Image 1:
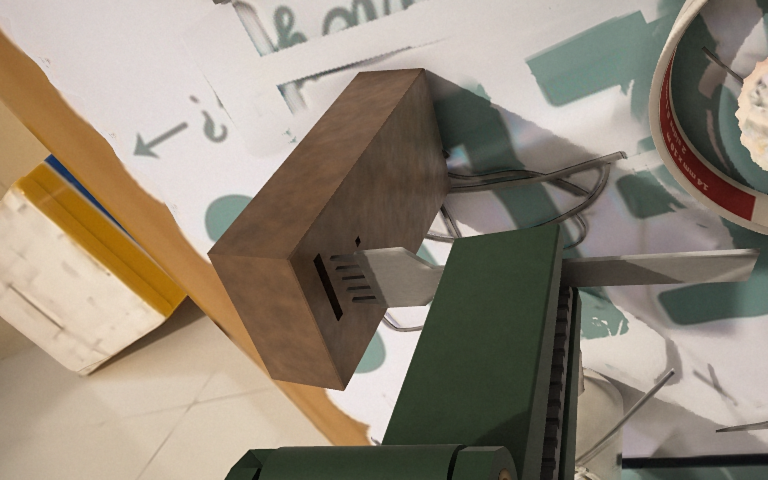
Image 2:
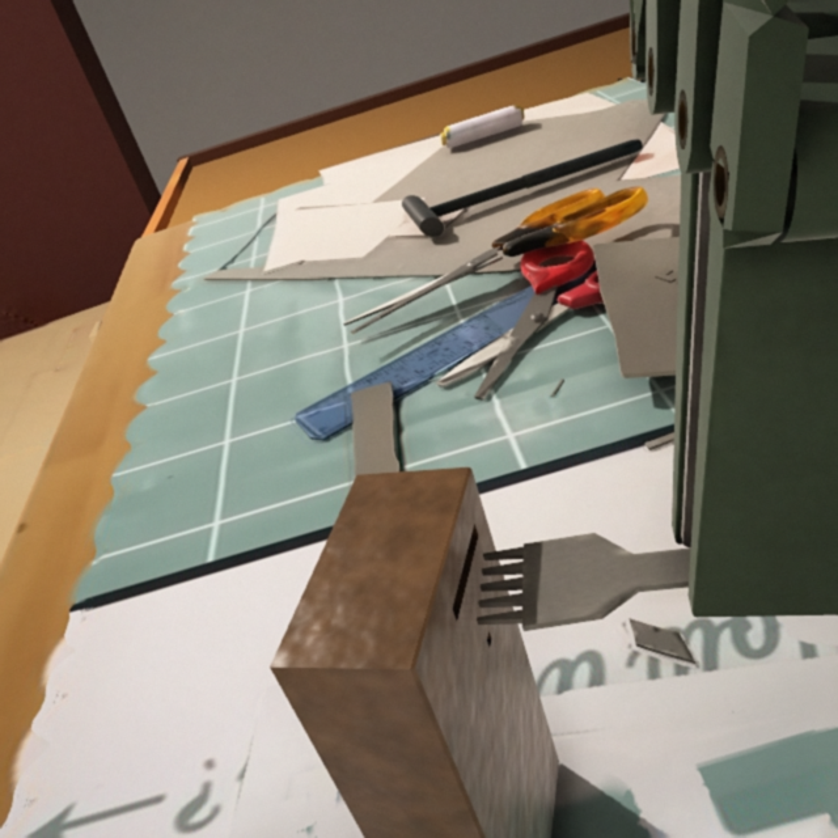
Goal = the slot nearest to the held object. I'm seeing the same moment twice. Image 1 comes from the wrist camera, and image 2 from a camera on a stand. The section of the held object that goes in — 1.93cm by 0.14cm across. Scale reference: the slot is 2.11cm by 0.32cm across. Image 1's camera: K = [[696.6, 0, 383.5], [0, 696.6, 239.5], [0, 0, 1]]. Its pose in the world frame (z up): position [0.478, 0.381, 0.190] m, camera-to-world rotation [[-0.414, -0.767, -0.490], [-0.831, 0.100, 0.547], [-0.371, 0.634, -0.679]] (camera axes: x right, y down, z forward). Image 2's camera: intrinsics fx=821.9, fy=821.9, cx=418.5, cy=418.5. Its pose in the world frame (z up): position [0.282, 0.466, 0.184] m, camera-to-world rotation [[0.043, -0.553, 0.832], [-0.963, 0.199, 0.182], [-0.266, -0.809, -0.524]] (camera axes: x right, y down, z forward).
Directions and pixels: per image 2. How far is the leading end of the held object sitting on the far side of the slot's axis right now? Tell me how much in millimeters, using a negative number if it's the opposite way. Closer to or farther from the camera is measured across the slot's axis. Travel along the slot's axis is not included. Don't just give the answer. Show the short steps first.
Image 2: leading end at (478, 588), slot at (466, 570)
Image 1: leading end at (341, 279), slot at (328, 288)
Let g be the gap along the axis, d the offset away from image 2's camera, and s the offset downward in image 2
s ≈ 3.2 mm
In image 2 it looks 2.2 mm out along the axis: 0.95 g + 0.3 d = 2.2
In image 1 it looks -2.5 mm across the axis (down is positive): -1.0 d = -2.5
Solving: g = 1.5 mm, d = 2.5 mm
So: 2.5
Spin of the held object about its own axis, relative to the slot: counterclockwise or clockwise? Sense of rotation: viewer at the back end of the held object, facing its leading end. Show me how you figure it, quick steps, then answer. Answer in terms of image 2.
Across its leading end, its midline runs from (477, 623) to (480, 555)
Matched to the slot, that would run from (476, 621) to (480, 557)
So it's rolled about 3° counterclockwise
So: counterclockwise
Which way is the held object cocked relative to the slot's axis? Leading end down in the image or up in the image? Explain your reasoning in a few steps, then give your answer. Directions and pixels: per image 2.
Leading end at (478, 588)
30 mm back along its center line: (651, 569)
If it were straight, that would be at (652, 584)
The difference has a component of 15.3 px up in the image
At about 6.06 px/mm, that's 15.3 / 6.06 = 2.5 mm
Its back end leans asin(2.5 / 30) = 5° that way, so its leading end points down in the image
So: down
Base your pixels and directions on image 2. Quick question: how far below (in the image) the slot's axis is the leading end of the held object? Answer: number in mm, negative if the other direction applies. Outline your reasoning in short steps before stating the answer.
Leading end at (478, 588), slot at (466, 570)
Gap along the axis ≈ 1.5 mm
Pushed straight in, it lands at (470, 588)
Its miss has a component of 18.2 px down in the image
Scale that way ≈ 5.71 px/mm
Offset = 18.2 / 5.71 = 3.2 mm
So: 3.2
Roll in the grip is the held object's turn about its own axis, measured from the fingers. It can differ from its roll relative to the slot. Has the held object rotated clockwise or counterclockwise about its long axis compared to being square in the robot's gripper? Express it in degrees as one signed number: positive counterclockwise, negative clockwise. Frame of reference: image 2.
3
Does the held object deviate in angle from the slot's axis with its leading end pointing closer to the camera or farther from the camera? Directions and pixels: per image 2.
closer
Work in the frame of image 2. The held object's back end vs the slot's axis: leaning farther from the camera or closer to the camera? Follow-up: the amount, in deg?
farther, 6°
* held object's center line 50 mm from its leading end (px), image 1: (531, 273)
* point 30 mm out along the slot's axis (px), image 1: (439, 299)
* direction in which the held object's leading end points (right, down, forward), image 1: [-0.86, 0.06, 0.51]
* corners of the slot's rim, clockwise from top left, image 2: (474, 522), (478, 535), (456, 622), (452, 609)
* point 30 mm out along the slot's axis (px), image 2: (639, 565)
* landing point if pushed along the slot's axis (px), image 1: (336, 279)
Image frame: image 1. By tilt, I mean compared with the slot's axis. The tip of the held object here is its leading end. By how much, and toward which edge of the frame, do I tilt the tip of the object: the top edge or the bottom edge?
6° toward the top edge
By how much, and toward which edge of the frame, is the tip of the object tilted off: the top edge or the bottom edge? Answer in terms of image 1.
6° toward the bottom edge
